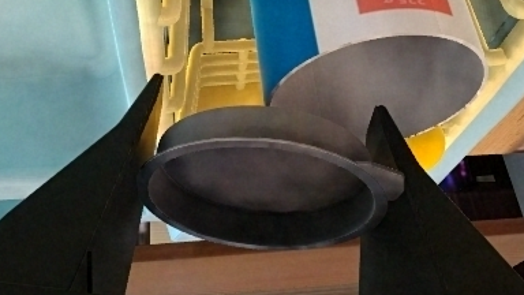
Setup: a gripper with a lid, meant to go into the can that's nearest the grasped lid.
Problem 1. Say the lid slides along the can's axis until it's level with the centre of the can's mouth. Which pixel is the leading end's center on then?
(258, 121)
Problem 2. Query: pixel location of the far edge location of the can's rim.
(373, 145)
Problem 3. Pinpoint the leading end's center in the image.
(263, 165)
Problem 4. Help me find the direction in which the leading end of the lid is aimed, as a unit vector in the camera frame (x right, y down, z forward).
[0.09, -0.83, 0.55]
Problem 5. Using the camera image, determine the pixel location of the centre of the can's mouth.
(374, 99)
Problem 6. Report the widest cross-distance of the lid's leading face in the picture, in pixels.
215 px
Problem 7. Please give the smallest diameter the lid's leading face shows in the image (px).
103 px
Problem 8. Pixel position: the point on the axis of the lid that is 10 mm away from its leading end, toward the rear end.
(260, 198)
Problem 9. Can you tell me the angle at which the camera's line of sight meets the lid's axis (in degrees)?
62 degrees
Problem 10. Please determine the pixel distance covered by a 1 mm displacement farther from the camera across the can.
1.7
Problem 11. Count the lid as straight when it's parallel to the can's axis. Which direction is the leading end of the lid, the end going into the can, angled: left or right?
right
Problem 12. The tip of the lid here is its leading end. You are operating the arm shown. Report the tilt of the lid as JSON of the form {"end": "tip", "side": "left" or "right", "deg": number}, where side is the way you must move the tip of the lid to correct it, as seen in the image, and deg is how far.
{"end": "tip", "side": "left", "deg": 10}
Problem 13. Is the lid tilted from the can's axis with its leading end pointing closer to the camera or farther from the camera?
Farther
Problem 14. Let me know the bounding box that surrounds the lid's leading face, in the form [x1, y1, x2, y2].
[157, 105, 371, 210]
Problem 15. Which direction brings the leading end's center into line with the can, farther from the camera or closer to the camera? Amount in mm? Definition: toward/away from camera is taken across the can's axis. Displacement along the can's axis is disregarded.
Closer, 0.8 mm
